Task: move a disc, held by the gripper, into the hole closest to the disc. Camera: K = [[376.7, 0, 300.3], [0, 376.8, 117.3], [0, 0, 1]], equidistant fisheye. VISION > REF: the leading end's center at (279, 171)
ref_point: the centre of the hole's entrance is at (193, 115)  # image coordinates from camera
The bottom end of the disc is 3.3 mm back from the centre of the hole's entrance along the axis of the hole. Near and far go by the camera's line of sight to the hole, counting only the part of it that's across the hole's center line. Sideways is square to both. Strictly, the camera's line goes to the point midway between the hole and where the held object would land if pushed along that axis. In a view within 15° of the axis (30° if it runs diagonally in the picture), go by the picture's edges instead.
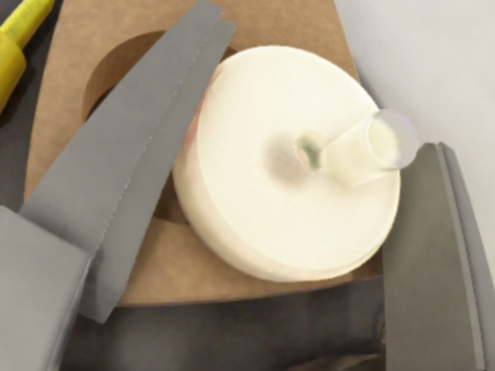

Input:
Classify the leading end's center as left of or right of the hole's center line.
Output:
right
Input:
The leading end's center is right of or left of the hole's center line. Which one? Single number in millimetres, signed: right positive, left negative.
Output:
19.1
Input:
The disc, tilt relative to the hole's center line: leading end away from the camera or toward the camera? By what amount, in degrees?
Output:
away, 5.3°
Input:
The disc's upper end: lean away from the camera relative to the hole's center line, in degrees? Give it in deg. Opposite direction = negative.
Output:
-5.3
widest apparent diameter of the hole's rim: 218 px
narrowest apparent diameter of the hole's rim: 185 px
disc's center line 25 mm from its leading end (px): (361, 118)
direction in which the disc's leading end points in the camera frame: [-0.49, 0.39, 0.78]
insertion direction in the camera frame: [-0.50, 0.48, 0.72]
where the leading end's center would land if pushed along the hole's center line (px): (271, 177)
